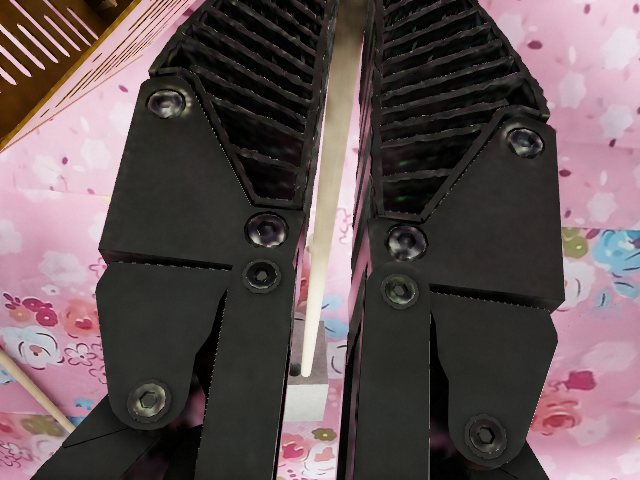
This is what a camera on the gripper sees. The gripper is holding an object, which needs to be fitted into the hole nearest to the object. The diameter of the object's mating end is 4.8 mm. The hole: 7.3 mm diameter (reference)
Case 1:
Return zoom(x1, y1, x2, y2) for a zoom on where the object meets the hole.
zoom(260, 310, 360, 410)
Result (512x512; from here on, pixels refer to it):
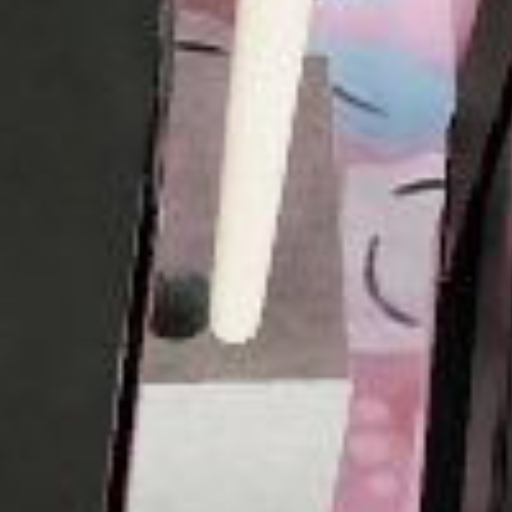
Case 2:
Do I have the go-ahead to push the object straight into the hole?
Not yet. Swing the object's tail end 4° away from the viewer, pivoting on its leading end. Move the object 5 mm to the left and 2 mm away from the viewer. Then slide it straight in.
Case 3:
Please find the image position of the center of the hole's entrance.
(175, 303)
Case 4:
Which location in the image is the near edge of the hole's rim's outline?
(172, 340)
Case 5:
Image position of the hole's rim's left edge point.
(135, 300)
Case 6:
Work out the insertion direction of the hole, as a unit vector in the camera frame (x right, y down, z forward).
[-0.07, 0.63, 0.77]
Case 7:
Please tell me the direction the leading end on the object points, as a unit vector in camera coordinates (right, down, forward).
[-0.07, 0.58, 0.81]
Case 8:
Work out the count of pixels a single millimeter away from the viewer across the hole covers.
10.0
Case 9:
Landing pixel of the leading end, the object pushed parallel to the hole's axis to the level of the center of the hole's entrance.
(232, 332)
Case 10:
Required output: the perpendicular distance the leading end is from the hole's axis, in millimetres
6 mm
